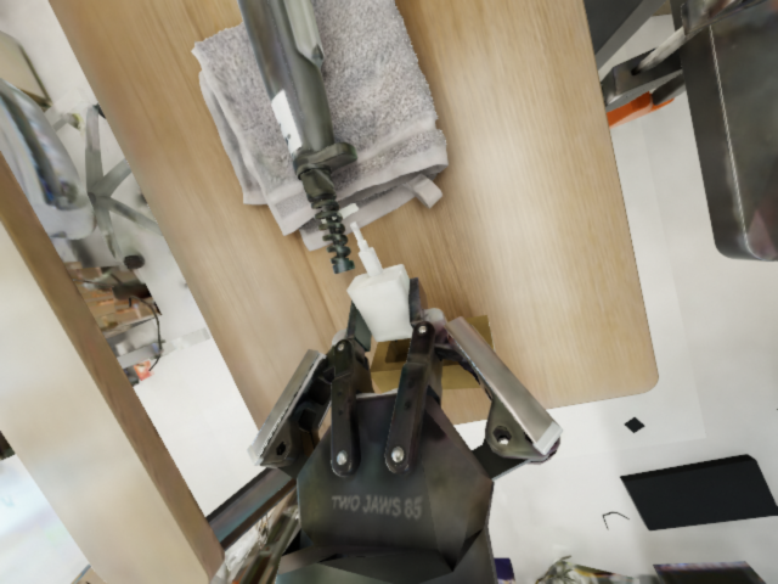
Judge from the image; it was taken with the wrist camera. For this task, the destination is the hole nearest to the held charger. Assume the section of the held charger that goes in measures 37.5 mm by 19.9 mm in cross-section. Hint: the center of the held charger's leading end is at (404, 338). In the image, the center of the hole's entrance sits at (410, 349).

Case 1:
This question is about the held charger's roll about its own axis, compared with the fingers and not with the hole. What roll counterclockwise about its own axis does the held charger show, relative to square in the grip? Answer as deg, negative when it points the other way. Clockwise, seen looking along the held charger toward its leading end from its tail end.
-7
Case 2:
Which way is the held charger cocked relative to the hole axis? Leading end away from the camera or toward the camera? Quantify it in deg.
2 degrees toward
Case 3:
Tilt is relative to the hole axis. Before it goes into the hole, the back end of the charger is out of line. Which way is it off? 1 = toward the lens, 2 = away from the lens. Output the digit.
2
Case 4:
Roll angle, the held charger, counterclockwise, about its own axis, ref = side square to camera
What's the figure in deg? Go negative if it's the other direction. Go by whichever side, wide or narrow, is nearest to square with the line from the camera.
-29
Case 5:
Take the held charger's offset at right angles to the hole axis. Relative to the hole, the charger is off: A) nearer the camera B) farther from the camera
B
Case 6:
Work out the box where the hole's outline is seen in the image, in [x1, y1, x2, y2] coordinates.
[384, 335, 435, 363]
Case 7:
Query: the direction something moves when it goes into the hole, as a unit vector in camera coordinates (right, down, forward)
[0.38, 0.78, 0.49]
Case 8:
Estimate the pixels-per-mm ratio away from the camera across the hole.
0.9
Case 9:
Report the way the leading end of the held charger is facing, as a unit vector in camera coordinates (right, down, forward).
[0.38, 0.80, 0.47]
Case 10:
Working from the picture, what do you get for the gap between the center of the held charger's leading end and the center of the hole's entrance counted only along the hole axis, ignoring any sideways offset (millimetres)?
9.8
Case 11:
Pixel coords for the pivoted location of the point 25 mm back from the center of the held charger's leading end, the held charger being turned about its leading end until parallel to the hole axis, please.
(392, 314)
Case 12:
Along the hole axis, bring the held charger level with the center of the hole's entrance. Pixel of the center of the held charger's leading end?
(409, 347)
